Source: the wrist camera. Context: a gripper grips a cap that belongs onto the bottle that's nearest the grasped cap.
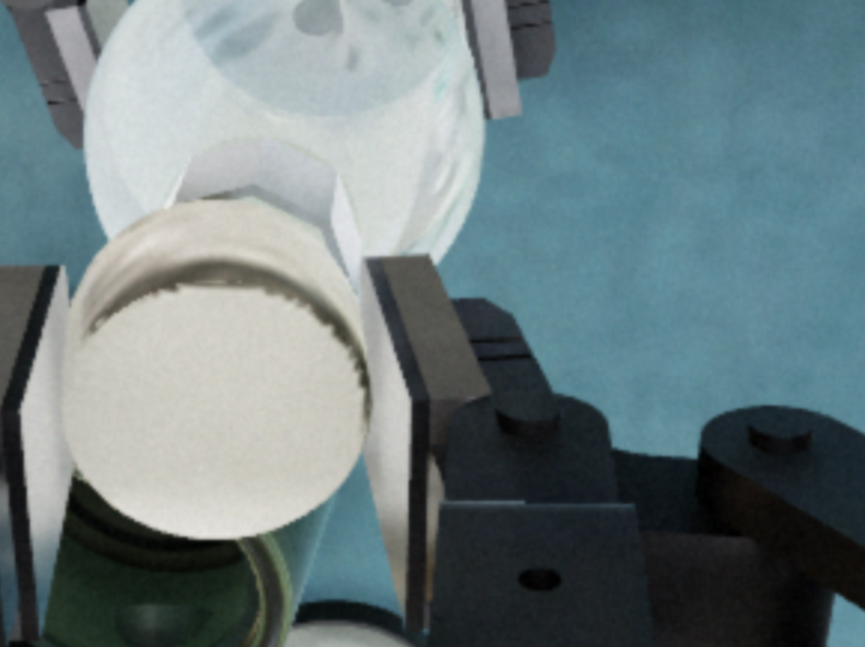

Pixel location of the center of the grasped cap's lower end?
(213, 327)

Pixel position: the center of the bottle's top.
(245, 285)

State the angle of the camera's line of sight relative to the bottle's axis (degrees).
27 degrees

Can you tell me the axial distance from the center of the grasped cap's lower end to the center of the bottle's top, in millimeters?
16 mm

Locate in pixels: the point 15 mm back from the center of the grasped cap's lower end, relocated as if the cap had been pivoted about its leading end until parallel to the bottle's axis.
(193, 398)

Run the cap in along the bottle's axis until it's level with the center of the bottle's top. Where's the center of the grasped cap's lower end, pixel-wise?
(232, 263)

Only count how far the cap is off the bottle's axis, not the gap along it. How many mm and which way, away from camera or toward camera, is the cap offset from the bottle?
2 mm toward the camera.

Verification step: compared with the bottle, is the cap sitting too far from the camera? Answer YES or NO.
NO

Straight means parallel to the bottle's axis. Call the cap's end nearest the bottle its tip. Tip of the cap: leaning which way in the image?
Left

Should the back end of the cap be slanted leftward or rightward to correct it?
It should be slanted leftward.

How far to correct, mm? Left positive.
-2 mm

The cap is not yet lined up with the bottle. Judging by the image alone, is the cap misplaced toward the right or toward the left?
Toward the left

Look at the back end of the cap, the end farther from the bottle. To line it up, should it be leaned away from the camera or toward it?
Away
